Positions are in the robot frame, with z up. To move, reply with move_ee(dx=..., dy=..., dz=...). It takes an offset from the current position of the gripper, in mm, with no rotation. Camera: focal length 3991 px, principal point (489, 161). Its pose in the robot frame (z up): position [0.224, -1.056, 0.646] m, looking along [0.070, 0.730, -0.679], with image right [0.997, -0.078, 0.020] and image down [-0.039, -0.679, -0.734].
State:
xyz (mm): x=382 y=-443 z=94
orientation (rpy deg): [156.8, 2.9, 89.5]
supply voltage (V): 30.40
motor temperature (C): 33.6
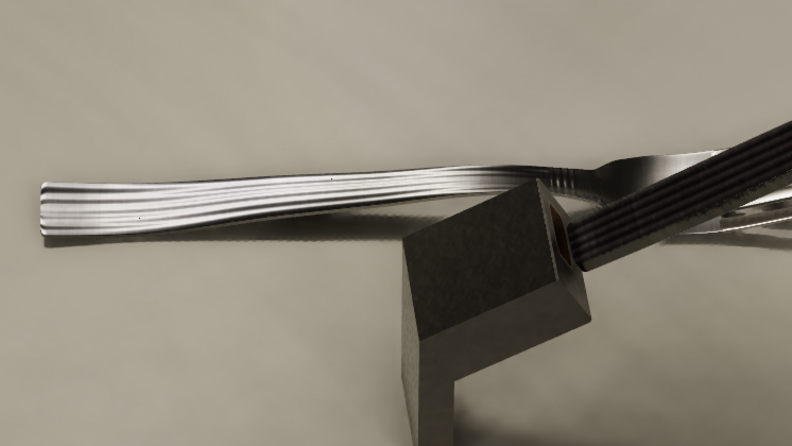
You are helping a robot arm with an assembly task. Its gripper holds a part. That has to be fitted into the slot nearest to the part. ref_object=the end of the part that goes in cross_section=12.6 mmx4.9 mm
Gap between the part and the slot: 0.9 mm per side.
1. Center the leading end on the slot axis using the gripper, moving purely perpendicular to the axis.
move_ee(dx=-2, dy=2, dz=3)
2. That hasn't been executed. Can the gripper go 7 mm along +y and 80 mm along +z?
move_ee(dx=0, dy=7, dz=80)
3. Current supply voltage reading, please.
30.40 V
